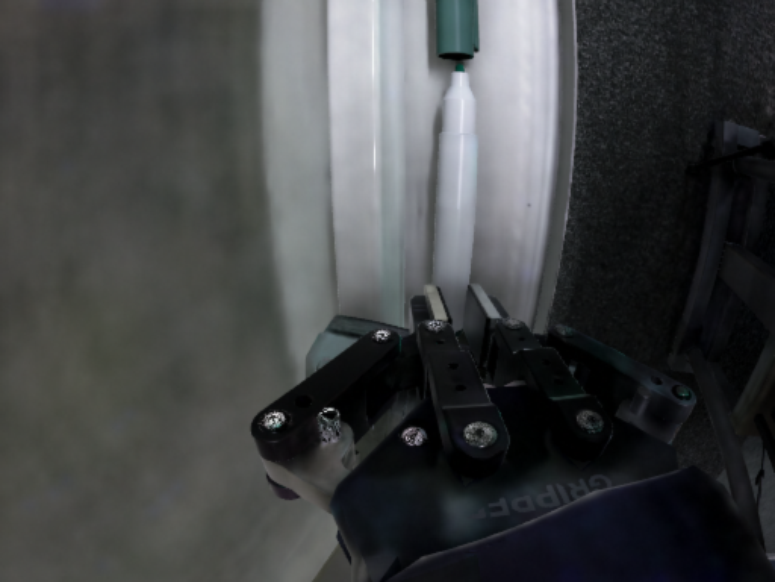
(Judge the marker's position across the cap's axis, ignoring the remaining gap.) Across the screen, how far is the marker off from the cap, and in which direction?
1.9 mm to the right
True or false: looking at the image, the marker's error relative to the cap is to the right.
True
